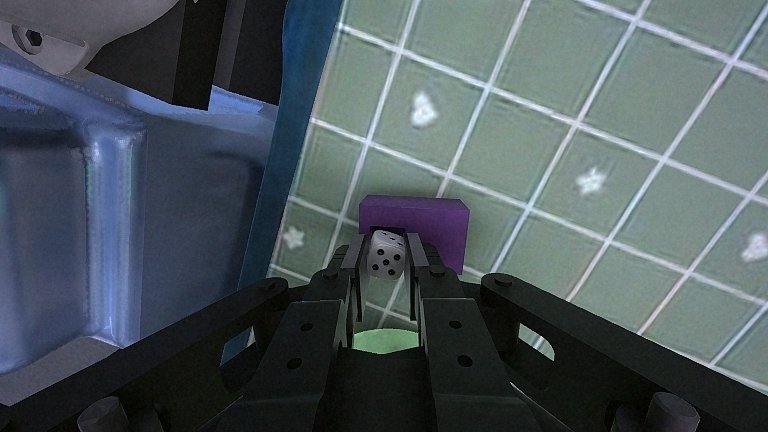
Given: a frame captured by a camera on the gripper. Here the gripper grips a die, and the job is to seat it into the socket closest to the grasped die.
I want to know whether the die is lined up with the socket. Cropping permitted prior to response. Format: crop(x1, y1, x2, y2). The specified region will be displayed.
crop(350, 200, 450, 300)
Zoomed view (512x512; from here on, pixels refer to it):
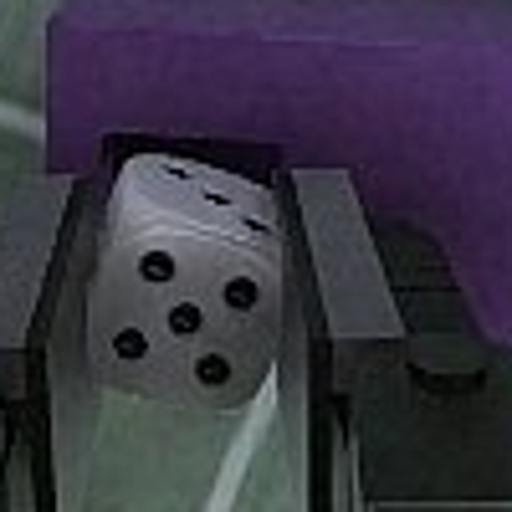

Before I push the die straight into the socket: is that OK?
No. Tilt the die's rear end 5° left, pivoting on its leading end. Turn it 16° counterclockwise, as seen from its rear end. Move the die 1.5 mm closer to the camera. Then push it straight in.

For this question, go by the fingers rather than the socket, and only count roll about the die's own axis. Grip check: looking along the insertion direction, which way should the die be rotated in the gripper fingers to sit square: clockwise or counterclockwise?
Counterclockwise

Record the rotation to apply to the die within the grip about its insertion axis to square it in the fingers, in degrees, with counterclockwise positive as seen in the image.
+20°

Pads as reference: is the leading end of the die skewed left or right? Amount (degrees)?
0°
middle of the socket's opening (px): (188, 224)
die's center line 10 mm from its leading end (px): (186, 285)
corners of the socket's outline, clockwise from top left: (99, 132), (285, 143), (275, 315), (96, 302)
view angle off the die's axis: 22°
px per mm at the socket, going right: 10.0
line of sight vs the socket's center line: 22°
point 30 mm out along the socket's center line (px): (154, 363)
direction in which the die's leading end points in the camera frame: [0.01, -0.26, 0.96]
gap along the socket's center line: 1.2 mm
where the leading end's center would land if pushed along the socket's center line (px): (187, 239)
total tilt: 5°
